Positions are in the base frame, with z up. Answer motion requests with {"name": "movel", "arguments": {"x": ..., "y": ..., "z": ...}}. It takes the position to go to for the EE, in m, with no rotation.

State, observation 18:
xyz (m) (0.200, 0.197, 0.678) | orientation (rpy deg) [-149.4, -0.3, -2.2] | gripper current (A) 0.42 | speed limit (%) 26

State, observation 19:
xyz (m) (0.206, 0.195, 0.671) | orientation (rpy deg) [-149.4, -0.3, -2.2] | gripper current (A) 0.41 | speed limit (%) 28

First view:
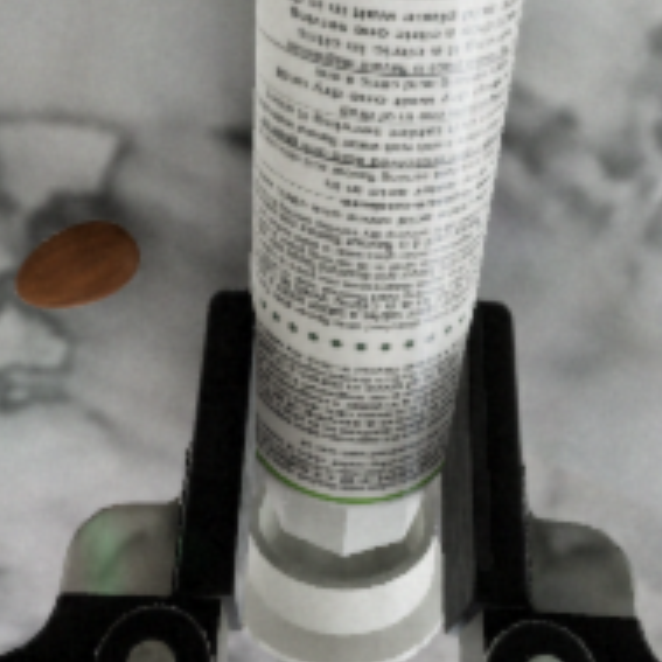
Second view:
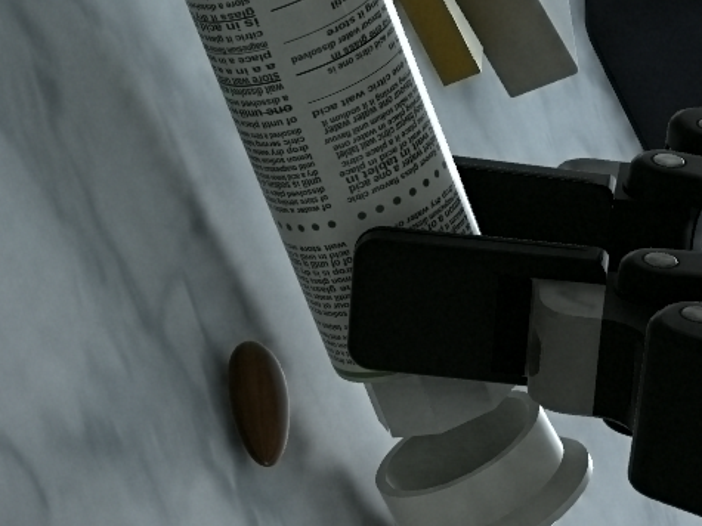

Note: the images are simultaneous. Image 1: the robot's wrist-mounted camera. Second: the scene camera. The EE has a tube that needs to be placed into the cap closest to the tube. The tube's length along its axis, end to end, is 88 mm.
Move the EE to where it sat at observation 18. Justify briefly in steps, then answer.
Now at (0.206, 0.195, 0.671)
Move by (-0.006, 0.002, 0.007)
x: 0.206 - 0.006 = 0.200
y: 0.195 + 0.002 = 0.197
z: 0.671 + 0.007 = 0.678
Final answer: {"name": "movel", "arguments": {"x": 0.200, "y": 0.197, "z": 0.678}}

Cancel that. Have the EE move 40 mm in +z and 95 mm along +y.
{"name": "movel", "arguments": {"x": 0.206, "y": 0.290, "z": 0.711}}

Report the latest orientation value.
[-149.4, -0.3, -2.2]
